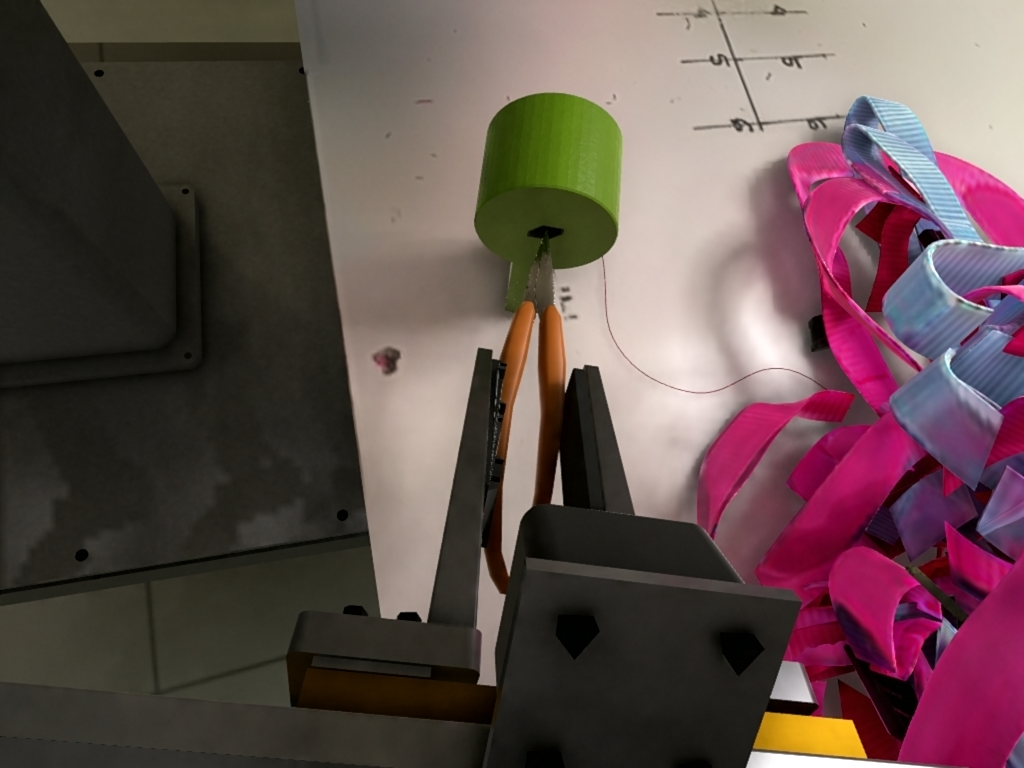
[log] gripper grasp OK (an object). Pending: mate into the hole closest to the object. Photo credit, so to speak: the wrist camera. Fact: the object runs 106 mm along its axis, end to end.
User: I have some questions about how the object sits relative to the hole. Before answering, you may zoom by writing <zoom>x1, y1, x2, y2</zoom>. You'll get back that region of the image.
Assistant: <zoom>490, 210, 600, 320</zoom>
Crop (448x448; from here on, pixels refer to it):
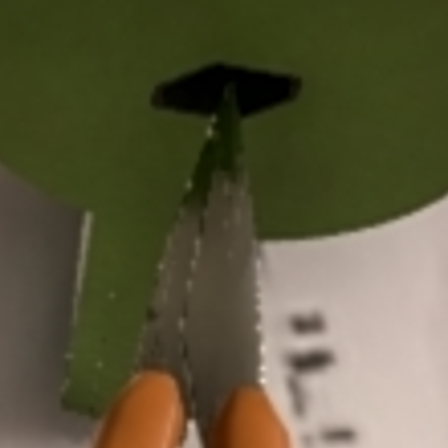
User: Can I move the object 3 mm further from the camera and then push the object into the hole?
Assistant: Yes. It's already straight, so go ahead.
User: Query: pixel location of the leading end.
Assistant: (229, 79)
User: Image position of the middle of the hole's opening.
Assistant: (225, 92)
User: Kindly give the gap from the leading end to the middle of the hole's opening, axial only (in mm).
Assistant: 1 mm
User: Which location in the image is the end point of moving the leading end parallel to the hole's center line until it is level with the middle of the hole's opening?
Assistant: (231, 68)
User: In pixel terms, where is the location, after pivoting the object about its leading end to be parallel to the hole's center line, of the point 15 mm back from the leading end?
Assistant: (212, 254)
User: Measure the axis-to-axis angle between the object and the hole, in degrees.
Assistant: 1°
